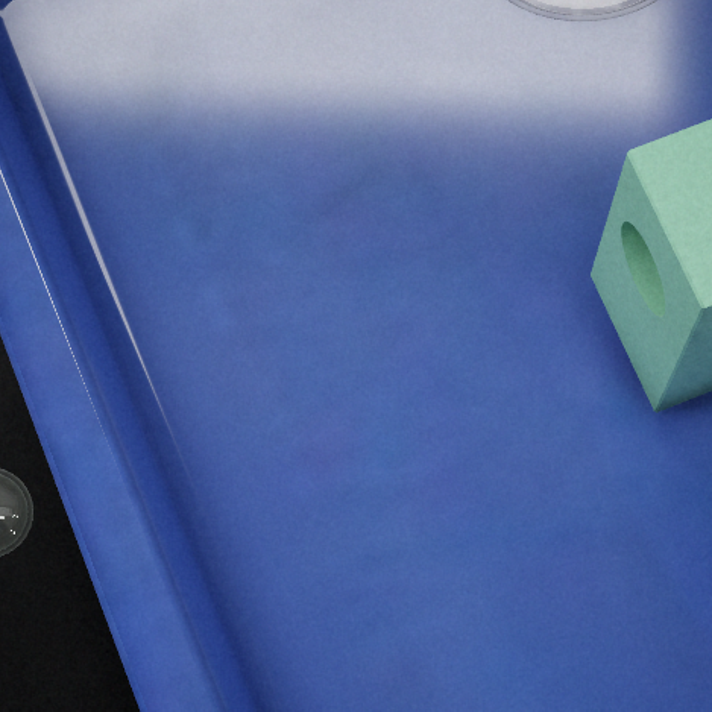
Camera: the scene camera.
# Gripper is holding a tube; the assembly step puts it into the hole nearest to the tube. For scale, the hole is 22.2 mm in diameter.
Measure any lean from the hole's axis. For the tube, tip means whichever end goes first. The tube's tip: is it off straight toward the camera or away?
Toward, by 11°.
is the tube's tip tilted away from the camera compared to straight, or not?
no
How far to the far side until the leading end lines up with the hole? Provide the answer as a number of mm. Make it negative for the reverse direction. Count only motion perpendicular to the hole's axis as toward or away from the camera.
12.2
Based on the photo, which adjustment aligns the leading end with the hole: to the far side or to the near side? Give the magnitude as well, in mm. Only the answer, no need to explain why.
far side, 12.2 mm
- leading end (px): [29, 496]
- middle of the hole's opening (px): [643, 269]
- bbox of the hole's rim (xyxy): [621, 221, 665, 316]
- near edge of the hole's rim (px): [655, 264]
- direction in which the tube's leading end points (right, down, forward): [0.94, -0.35, -0.04]
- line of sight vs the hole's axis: 75 deg
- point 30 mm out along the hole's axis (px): [516, 318]
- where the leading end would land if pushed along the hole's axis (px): [653, 255]
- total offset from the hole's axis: 12.4 mm
